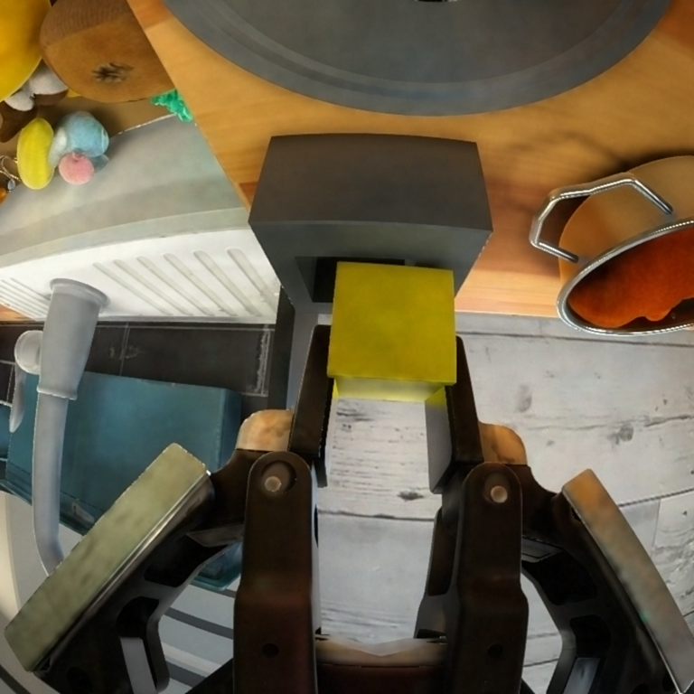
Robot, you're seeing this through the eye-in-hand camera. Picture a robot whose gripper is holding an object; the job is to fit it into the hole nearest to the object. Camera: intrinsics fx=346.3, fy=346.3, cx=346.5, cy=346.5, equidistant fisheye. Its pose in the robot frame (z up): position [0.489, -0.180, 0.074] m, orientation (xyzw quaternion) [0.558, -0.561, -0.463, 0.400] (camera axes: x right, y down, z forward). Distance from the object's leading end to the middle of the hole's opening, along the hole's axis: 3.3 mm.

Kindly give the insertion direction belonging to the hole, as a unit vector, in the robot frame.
[0.00, 0.00, -1.00]
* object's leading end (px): (390, 291)

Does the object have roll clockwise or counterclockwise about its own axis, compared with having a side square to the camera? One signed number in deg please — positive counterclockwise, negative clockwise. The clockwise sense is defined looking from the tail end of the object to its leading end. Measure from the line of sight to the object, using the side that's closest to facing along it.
-5

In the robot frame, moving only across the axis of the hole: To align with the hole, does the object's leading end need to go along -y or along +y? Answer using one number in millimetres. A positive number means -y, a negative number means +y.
-10

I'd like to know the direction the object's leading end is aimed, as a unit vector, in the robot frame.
[-0.04, 0.00, -1.00]

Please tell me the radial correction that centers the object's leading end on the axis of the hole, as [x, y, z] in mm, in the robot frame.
[-3.0, 9.8, 0.0]

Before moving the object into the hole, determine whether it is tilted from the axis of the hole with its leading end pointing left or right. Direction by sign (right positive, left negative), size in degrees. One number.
0

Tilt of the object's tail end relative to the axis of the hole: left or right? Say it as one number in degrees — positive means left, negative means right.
0
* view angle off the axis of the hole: 65 deg
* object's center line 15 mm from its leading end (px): (388, 341)
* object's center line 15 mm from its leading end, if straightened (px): (388, 342)

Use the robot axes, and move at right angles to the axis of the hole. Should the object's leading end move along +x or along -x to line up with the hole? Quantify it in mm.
3 mm -x
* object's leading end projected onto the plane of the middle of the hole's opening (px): (390, 280)

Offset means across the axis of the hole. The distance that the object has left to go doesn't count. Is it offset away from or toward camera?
Toward

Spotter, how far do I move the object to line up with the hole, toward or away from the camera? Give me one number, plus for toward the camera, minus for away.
-3 mm

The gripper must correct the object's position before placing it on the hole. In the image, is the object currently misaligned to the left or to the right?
To the right

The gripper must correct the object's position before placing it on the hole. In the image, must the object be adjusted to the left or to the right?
To the left
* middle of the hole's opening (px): (356, 283)

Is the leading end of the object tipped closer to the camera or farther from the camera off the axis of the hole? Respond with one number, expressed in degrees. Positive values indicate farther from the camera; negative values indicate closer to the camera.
+2
